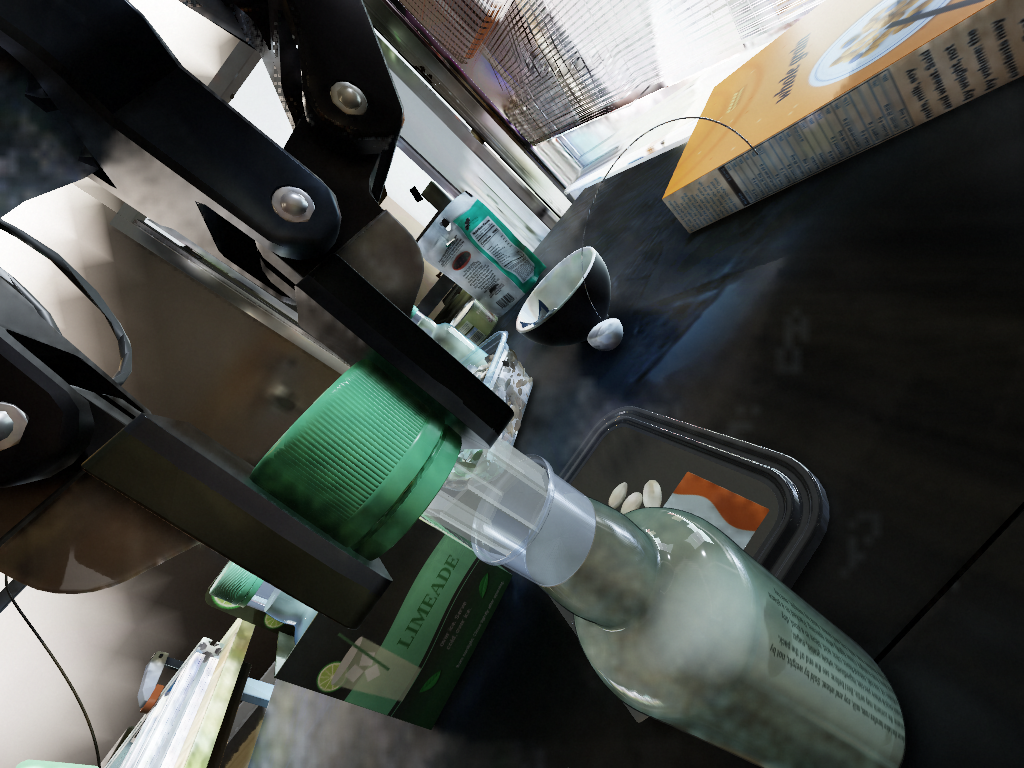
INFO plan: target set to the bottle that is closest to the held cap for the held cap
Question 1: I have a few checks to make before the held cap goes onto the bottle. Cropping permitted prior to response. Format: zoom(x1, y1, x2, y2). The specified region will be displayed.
zoom(200, 330, 600, 730)
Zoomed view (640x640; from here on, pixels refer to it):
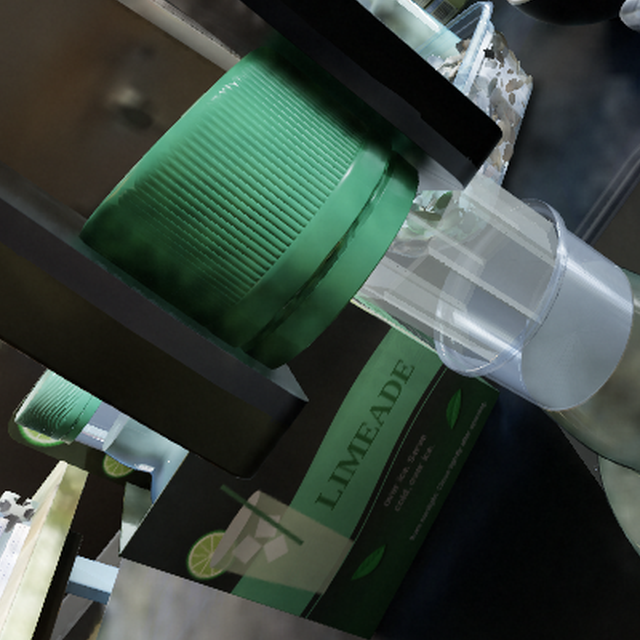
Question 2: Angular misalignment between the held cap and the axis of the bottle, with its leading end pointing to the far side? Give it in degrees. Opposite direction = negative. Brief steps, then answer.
If it were straight, the held cap would be seen about 72° from end-on
It's seen about 76° from end-on
Its rear end leans 76 - 72 = 4° to the far side, so its leading end points to the near side
Answer: -4
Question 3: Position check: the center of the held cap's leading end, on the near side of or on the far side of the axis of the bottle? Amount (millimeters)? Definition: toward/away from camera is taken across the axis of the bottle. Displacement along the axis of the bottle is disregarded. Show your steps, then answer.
Leading end at (340, 260), bottle at (407, 223)
Gap along the axis ≈ 7.3 mm
Pushed straight on, it lands at (394, 292)
Its miss has a component of 24.7 px to the near side
Scale that way ≈ 3.27 px/mm
Offset = 24.7 / 3.27 = 7.6 mm
Answer: 7.6 mm to the near side
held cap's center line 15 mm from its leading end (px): (224, 173)
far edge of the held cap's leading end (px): (322, 244)
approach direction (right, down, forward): [0.73, 0.58, 0.36]
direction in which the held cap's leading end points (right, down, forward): [0.71, 0.65, 0.25]
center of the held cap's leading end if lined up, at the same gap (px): (360, 193)
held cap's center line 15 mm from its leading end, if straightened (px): (214, 187)
